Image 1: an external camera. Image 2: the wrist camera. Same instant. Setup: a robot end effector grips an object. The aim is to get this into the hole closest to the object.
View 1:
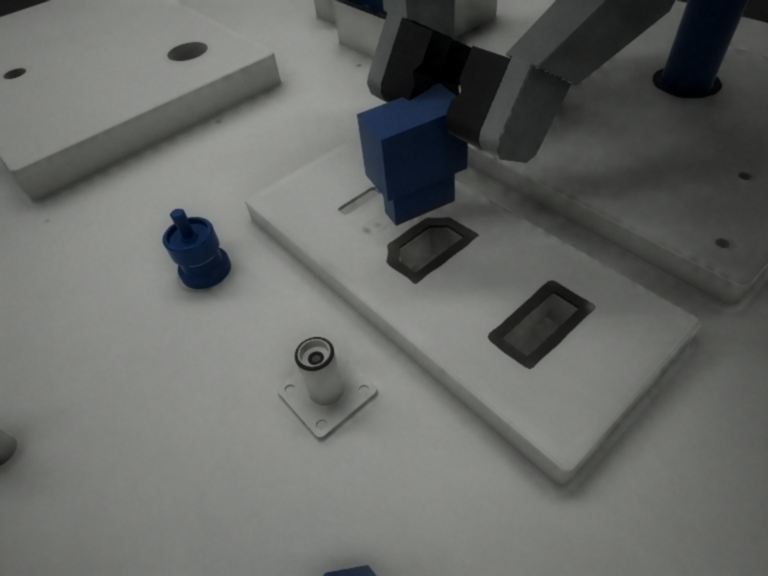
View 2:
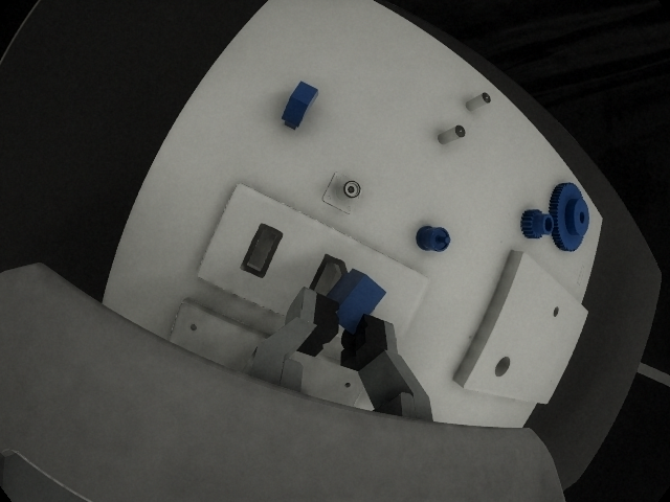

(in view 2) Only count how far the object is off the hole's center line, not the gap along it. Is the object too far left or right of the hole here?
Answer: right
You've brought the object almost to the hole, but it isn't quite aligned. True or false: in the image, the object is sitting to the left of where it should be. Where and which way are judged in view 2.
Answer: False
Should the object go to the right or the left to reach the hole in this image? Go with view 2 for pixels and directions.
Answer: The left
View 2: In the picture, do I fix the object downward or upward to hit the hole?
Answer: Fix it upward in the picture.
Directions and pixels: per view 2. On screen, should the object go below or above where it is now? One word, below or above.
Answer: above
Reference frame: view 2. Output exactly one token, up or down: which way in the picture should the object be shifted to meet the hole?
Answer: up
